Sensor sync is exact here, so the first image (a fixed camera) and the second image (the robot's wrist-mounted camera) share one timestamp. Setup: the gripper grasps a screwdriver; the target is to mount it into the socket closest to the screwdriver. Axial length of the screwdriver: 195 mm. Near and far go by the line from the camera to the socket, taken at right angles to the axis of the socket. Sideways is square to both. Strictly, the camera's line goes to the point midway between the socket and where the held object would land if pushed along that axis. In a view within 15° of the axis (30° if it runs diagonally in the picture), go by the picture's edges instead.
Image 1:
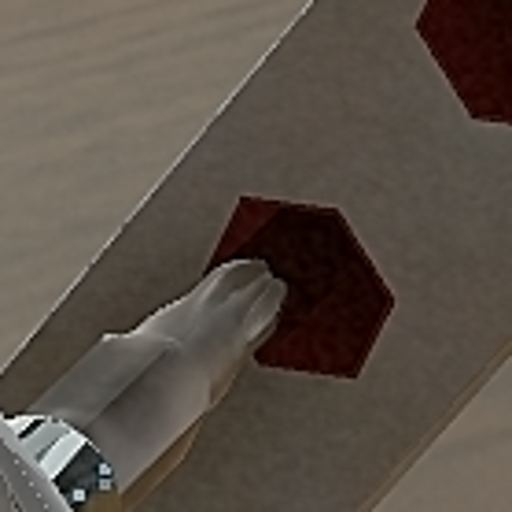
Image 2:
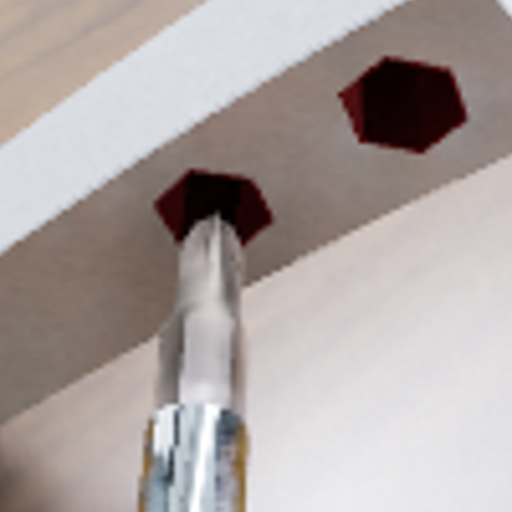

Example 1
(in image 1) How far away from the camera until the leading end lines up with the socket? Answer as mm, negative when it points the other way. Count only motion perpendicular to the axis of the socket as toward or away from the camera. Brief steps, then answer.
Image 1: leading end at (264, 281), socket at (298, 287)
Image 2: leading end at (214, 222), socket at (213, 211)
Let g be the gap along the axis, d the offset away from image 1's camera, and s the offset downward in image 1
s ≈ -1.5 mm
In image 1 it looks 1.1 mm out along the axis: 0.61 g + 0.79 d = 1.1
In image 2 it looks 0.2 mm across the axis (right is positive): -0.77 d + 0.64 s = 0.2
Solving: g = 3.8 mm, d = -1.5 mm
=> +1.5
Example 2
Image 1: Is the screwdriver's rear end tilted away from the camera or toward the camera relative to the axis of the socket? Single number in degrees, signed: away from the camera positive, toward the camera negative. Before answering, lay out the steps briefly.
Leading end at (264, 281)
10 mm back along its center line: (178, 363)
If it were straight, that would be at (178, 363)
The difference has a component of 0.4 px away from the camera
At about 15.0 px/mm, that's 0.4 / 15.0 = 0.0 mm
Its rear end leans asin(0.0 / 10) = 0° that way
=> 0
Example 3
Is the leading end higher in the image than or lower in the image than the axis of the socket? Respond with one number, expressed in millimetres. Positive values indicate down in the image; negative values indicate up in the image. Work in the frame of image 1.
-1.5
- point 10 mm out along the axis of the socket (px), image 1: (214, 369)
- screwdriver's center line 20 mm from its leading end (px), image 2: (201, 389)
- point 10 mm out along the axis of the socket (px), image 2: (208, 286)
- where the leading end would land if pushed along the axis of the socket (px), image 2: (216, 195)
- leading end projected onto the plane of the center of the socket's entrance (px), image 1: (295, 252)
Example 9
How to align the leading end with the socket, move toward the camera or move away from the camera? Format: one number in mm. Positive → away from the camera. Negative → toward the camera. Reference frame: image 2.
+2.1
